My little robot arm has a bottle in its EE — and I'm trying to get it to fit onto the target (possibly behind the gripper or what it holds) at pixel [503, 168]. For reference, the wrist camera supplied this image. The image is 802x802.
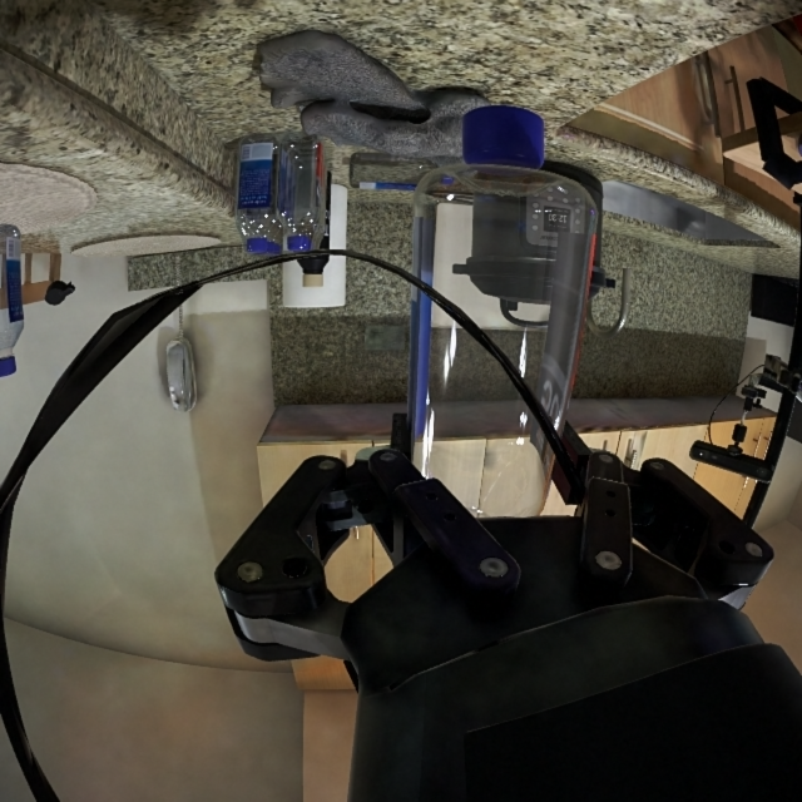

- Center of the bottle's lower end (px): (504, 175)
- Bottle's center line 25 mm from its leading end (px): (500, 242)
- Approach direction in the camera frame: [0.03, -0.95, -0.30]
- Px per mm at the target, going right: 2.7
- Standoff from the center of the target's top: 5 mm
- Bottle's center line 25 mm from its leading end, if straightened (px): (502, 242)
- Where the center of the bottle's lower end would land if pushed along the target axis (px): (504, 161)
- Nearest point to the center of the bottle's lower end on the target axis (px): (503, 180)

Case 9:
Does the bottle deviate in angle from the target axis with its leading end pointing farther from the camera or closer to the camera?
Closer

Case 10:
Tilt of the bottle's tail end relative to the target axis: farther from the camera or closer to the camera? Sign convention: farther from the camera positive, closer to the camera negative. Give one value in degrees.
+8

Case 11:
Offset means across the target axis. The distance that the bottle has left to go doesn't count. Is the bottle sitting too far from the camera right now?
No
